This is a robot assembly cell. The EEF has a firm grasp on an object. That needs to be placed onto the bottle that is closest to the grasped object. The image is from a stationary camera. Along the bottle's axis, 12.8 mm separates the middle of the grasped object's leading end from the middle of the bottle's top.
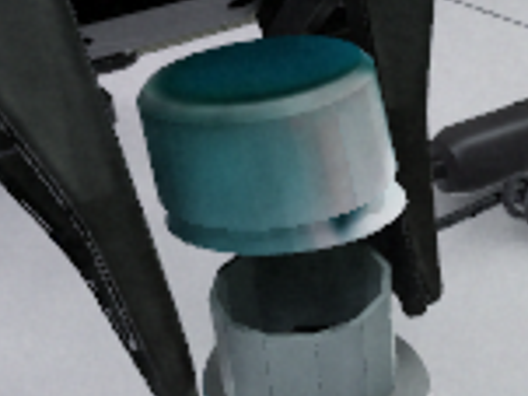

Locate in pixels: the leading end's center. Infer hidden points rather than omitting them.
(283, 204)

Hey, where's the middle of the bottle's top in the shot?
(300, 281)

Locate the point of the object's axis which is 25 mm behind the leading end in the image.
(259, 58)

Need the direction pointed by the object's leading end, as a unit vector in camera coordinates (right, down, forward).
[0.13, 0.95, 0.30]

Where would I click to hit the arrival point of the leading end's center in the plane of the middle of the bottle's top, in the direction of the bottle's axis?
(290, 267)

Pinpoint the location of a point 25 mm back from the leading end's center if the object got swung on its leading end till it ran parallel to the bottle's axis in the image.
(267, 65)

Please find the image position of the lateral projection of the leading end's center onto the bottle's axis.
(292, 217)

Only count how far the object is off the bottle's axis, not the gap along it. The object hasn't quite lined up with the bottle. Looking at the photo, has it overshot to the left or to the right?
It has overshot to the left.

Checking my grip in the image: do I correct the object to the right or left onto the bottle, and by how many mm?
Right, 1.3 mm

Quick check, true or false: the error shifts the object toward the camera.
False

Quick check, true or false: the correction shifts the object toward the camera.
True

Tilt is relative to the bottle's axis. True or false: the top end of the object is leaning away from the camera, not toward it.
True

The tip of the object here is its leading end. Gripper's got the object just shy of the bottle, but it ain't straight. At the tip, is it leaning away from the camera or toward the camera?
Toward

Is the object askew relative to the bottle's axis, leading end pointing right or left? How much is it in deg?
Right, 2 degrees

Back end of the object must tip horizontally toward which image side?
Right
